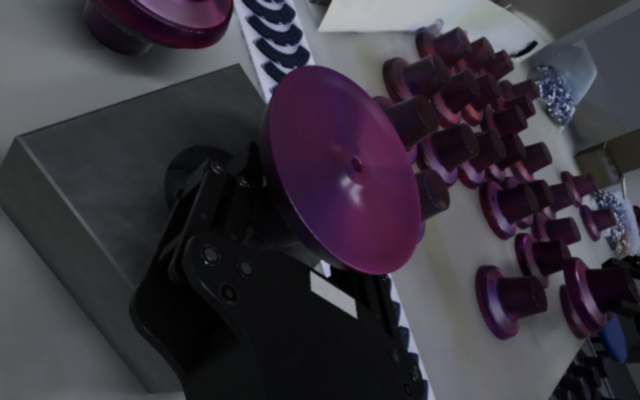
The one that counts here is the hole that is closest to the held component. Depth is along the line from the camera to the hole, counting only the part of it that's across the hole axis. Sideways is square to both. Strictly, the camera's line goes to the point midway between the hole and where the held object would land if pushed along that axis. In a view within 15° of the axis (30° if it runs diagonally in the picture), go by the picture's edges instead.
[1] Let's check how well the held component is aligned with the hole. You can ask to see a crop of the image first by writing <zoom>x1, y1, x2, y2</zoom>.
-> <zoom>90, 50, 400, 360</zoom>
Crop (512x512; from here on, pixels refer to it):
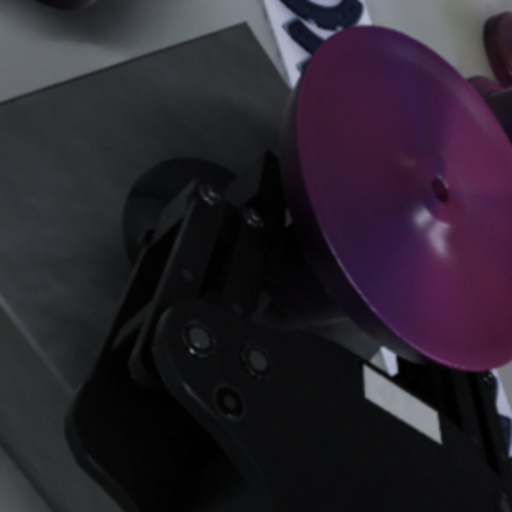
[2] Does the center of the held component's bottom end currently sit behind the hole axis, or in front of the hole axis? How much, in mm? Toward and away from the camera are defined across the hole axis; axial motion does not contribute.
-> Behind, 11 mm
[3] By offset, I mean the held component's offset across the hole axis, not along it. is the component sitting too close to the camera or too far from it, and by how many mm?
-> too far from the camera, 11 mm
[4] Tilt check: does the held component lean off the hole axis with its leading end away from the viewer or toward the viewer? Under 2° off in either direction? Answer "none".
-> none
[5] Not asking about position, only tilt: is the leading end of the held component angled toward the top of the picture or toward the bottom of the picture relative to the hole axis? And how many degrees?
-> Up, 1°
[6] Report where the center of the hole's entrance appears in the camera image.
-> (209, 239)
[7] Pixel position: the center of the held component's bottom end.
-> (307, 257)
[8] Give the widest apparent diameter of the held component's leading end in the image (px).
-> 140 px
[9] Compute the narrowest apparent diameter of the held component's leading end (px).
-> 100 px
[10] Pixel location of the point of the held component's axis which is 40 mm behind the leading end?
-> (420, 200)
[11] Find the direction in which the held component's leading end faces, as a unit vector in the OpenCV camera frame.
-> [-0.70, 0.33, 0.64]
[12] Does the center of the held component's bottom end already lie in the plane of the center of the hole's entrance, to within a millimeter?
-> No
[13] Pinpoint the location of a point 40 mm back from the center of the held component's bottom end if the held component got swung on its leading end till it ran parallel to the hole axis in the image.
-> (417, 199)
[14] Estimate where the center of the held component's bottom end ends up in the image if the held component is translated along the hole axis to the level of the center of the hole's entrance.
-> (271, 276)
